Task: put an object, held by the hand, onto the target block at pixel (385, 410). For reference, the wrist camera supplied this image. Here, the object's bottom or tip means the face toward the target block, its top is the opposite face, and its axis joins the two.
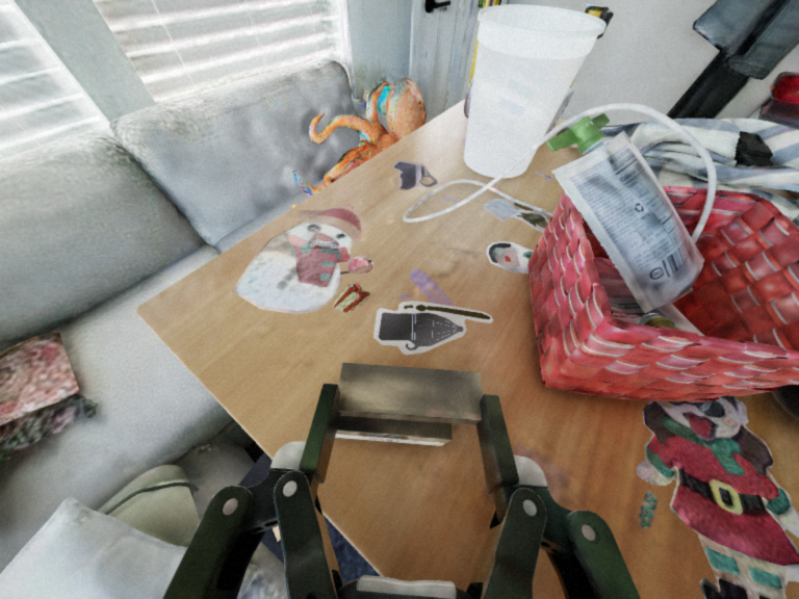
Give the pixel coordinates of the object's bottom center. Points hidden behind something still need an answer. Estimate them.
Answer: (408, 397)

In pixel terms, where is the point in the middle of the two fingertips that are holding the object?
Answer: (410, 383)

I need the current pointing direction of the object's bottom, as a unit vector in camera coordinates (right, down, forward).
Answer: [-0.02, 0.55, 0.83]

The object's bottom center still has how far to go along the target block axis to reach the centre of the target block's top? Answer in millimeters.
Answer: Can't tell exactly from nearly end-on: probably 0 to 12 mm. A side view would help.

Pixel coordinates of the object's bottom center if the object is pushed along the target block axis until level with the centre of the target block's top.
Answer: (408, 400)

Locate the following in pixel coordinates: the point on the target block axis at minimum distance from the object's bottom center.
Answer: (385, 407)

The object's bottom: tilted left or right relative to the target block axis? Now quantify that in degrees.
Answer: Left, 0.2°

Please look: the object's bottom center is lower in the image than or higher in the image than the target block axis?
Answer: Higher

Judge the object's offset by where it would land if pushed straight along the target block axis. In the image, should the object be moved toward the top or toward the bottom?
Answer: Bottom

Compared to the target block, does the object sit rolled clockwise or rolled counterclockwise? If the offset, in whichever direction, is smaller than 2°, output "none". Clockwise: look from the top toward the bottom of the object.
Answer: none

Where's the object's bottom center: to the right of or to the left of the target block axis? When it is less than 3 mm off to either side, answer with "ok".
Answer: Right

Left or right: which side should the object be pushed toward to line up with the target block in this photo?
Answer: left
